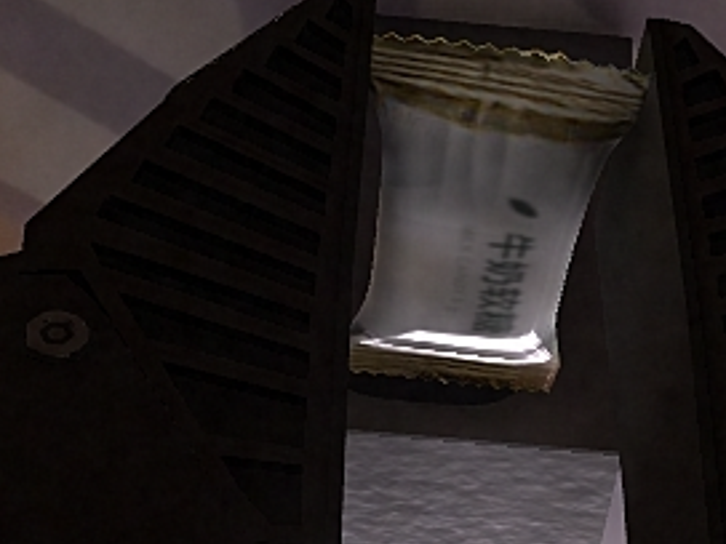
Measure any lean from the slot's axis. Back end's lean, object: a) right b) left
a
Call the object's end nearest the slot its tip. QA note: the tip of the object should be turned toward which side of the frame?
Right
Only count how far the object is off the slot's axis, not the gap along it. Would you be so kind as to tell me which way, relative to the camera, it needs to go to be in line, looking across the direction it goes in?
Away from the camera
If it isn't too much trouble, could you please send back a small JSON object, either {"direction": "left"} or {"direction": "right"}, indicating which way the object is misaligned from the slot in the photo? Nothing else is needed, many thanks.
{"direction": "right"}
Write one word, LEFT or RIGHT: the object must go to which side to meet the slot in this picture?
LEFT
